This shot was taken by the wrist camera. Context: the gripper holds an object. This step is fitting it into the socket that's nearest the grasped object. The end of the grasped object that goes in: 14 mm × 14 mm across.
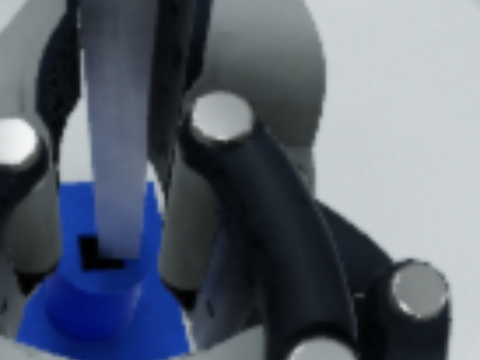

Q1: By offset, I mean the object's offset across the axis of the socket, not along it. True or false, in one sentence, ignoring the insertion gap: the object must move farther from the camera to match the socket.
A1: False, it must not move farther from the camera.
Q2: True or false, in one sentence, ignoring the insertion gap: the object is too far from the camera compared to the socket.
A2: True, it is too far from the camera.
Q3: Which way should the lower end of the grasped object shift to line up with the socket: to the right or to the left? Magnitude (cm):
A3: Left, 0.5 cm
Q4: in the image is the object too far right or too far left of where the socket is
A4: too far right
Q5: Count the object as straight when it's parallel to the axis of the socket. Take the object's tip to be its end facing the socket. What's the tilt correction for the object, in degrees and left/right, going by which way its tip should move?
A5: 4.8° left
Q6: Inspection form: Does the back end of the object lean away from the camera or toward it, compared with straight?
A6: The back end leans 17.1° toward the camera.
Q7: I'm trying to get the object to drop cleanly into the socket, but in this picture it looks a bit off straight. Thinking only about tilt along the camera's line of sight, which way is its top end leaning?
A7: Toward the camera
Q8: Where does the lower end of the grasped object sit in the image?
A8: (119, 240)
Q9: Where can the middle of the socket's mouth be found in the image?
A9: (101, 251)
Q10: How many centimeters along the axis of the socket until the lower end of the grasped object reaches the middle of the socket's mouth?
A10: 0.4 cm
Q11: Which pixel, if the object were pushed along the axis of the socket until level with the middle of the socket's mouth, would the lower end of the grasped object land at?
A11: (117, 247)
